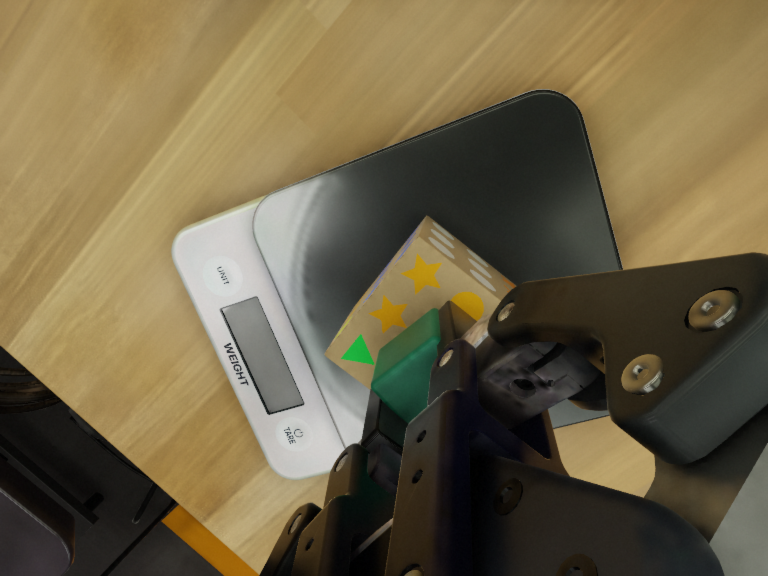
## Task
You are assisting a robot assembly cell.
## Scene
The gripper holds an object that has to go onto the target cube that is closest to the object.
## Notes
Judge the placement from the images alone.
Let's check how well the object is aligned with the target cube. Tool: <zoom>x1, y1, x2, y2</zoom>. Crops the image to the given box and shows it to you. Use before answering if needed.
<zoom>220, 110, 610, 500</zoom>
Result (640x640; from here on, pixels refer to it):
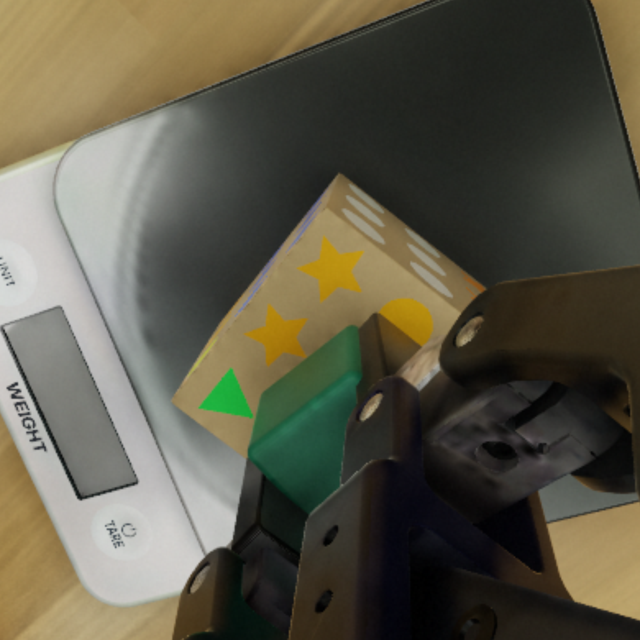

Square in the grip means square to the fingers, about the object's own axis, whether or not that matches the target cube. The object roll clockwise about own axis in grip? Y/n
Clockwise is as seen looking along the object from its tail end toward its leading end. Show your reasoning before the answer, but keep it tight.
Across its leading end, its midline runs from (298, 437) to (394, 364)
Square in the fingers, that would run from (304, 443) to (387, 358)
So it's rolled about 9° clockwise
So: yes

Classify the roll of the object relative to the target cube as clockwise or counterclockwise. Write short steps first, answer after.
Across its leading end, its midline runs from (298, 437) to (394, 364)
Matched to the target cube, that would run from (306, 444) to (385, 356)
So it's rolled about 11° clockwise
So: clockwise

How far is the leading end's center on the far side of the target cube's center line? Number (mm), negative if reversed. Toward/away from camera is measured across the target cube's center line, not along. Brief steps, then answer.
Leading end at (345, 401), target cube at (347, 389)
Gap along the axis ≈ 6.9 mm
Pushed straight on, it lands at (346, 388)
Its miss has a component of 0.3 px closer to the camera
Scale that way ≈ 4.38 px/mm
Offset = 0.3 / 4.38 = 0.1 mm
So: -0.1

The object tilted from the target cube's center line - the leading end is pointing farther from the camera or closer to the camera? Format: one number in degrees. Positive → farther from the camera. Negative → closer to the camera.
-2

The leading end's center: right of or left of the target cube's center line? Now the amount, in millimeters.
left, 0.2 mm

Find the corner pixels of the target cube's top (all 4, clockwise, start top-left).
(326, 205), (540, 374), (366, 552), (168, 402)

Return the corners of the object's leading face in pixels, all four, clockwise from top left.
(257, 393), (353, 318), (435, 409), (338, 479)

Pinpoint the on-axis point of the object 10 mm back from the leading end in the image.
(345, 424)

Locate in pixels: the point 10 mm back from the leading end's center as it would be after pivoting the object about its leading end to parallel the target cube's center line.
(343, 422)
